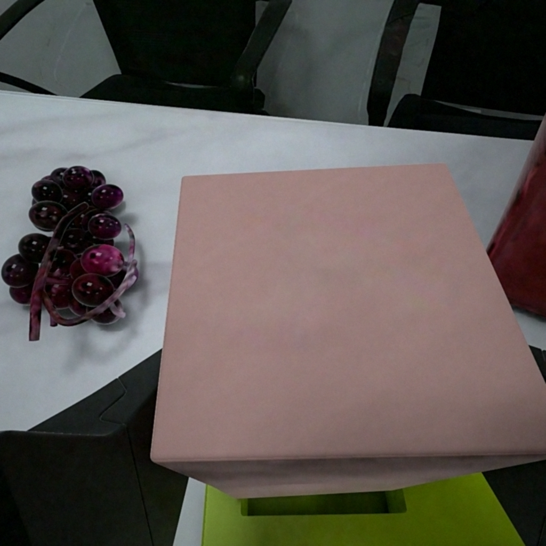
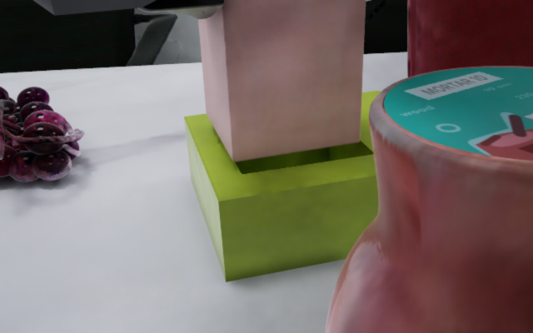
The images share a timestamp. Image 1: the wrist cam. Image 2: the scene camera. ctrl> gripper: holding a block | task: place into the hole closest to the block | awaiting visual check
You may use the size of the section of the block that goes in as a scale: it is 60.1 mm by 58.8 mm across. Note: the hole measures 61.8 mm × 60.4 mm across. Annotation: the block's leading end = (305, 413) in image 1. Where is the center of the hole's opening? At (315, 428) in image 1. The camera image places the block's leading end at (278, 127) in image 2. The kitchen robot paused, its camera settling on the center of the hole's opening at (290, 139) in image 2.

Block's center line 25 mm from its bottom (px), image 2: (277, 78)
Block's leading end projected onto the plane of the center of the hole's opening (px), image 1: (305, 416)
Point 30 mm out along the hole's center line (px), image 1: (320, 406)
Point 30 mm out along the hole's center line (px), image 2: (287, 79)

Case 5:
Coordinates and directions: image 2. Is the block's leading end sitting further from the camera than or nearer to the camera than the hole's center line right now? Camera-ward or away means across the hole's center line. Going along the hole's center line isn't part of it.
Further
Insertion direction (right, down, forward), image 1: [0.03, 0.60, 0.80]

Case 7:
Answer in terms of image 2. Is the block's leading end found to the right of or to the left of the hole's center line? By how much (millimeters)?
5.2 mm left

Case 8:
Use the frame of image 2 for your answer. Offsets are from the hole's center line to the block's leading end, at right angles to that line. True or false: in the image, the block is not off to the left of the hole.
False
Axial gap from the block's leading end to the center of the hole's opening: 4.9 mm
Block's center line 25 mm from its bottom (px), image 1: (308, 396)
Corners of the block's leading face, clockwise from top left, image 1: (233, 350), (364, 342), (394, 490), (232, 500)

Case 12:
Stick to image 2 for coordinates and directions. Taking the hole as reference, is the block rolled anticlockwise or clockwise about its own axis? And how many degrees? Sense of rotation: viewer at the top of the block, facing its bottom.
2 degrees anticlockwise
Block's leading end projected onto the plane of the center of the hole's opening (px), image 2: (279, 137)

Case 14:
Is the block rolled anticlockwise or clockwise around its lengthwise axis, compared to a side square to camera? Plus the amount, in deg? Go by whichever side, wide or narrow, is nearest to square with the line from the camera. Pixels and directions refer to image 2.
17 degrees anticlockwise
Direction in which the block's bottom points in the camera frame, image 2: [0.03, 0.88, 0.47]
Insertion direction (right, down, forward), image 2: [0.05, 0.90, 0.42]
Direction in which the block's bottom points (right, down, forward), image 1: [0.03, 0.55, 0.83]

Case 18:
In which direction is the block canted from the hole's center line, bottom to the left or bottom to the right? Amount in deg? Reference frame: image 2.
1 degree left
